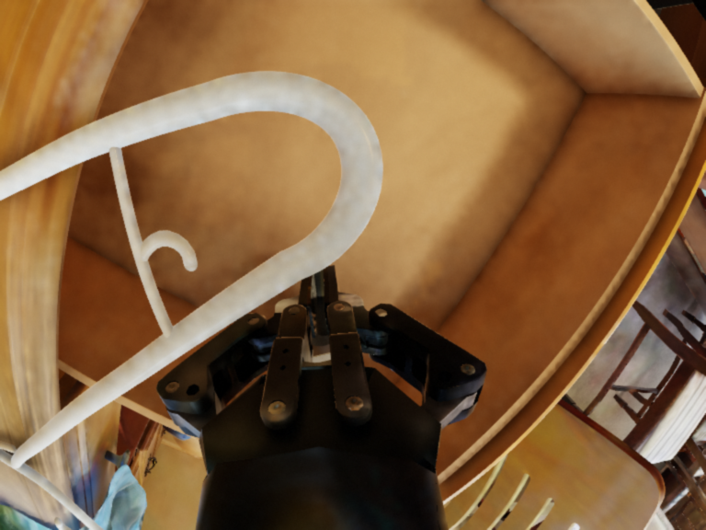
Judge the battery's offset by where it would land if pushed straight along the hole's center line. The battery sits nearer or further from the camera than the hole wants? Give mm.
Further, 2.1 mm.
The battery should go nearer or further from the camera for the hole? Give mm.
Nearer, 2.1 mm.
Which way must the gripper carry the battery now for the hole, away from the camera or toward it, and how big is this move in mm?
Toward the camera, 2.1 mm.
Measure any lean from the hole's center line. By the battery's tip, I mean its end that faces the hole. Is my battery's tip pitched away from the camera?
No.
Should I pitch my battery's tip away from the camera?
Yes.
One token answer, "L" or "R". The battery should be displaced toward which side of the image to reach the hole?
L
